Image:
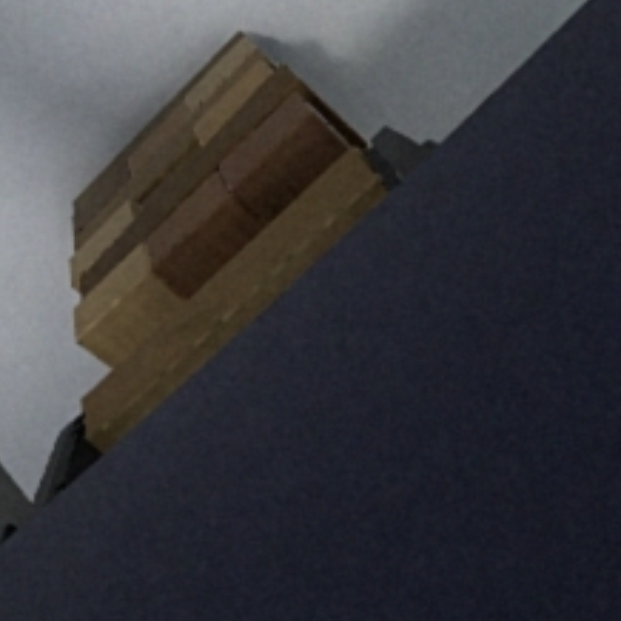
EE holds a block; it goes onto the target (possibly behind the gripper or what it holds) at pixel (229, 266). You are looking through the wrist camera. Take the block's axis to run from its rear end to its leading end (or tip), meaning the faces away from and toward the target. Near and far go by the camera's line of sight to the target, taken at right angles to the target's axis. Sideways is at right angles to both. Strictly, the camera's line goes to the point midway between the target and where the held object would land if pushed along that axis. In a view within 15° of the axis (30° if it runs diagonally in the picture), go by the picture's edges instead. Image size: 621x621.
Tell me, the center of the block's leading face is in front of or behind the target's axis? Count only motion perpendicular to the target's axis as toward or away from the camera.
In front
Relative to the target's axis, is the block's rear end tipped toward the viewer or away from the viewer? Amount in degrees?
Away, 0.9°
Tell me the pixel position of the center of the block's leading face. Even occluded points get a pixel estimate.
(251, 313)
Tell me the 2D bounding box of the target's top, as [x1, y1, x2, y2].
[148, 191, 308, 335]
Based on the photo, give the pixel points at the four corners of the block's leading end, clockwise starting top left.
(78, 399), (352, 142), (428, 222), (163, 457)
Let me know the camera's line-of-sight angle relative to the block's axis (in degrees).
34.2°
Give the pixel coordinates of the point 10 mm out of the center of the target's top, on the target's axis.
(239, 291)
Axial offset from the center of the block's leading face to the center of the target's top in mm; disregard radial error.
21 mm
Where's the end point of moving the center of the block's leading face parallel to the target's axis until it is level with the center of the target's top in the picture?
(229, 258)
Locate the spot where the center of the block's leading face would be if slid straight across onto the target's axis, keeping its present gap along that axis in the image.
(251, 321)
